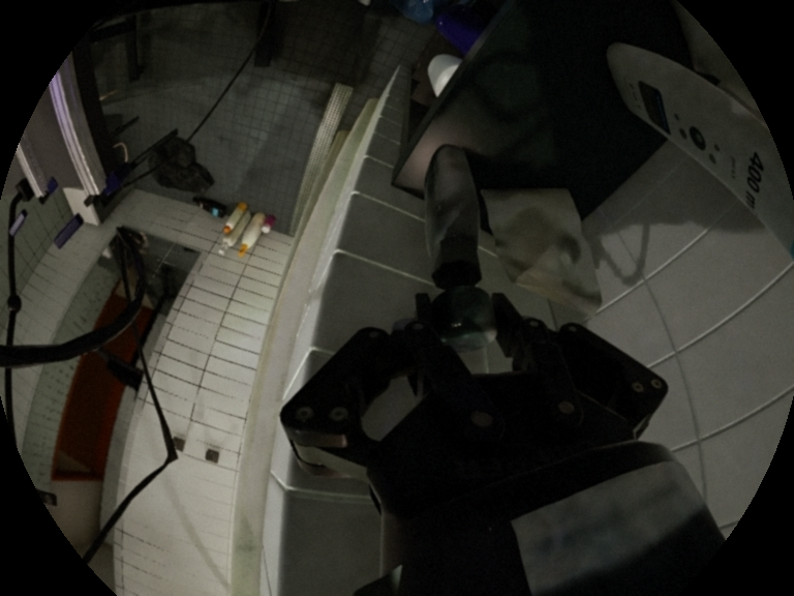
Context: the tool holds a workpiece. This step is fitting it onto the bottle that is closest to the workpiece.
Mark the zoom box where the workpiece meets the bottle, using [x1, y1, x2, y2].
[400, 230, 540, 370]
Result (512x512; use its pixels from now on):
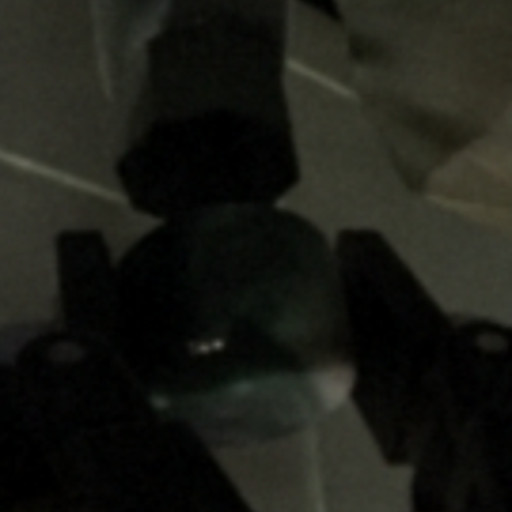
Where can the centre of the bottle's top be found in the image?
x=210, y=173
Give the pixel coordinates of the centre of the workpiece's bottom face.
x=222, y=269
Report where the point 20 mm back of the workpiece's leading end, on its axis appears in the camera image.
x=239, y=379
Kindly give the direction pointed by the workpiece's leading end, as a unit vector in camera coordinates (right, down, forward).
[0.00, -0.80, 0.60]
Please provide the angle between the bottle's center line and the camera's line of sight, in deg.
50 deg
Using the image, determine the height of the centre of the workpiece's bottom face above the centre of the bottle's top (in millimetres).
16.7 mm
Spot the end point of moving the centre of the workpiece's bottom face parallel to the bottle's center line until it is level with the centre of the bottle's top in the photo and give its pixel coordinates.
x=213, y=188
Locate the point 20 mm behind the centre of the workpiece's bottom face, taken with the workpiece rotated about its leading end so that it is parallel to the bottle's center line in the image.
x=232, y=380
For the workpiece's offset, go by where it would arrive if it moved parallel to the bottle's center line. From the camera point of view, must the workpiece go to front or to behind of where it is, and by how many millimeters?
To front, 4.1 mm
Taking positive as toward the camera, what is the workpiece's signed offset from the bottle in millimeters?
-4.1 mm
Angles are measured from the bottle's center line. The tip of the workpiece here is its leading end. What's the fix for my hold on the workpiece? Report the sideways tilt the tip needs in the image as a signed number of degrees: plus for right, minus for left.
3°
